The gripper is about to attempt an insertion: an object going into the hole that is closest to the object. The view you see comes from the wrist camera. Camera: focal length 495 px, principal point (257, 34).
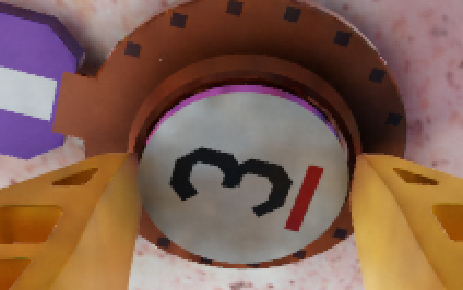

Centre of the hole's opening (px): (244, 170)
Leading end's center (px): (243, 174)
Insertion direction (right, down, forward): [-0.01, -0.37, 0.93]
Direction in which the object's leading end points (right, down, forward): [-0.02, -0.37, 0.93]
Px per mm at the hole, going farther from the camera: 4.0
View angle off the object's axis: 38°

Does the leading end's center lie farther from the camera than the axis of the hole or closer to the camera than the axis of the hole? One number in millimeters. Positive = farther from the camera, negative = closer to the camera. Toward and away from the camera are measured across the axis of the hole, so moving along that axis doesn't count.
-2.8

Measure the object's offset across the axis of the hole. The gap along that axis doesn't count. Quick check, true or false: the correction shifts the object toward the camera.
False
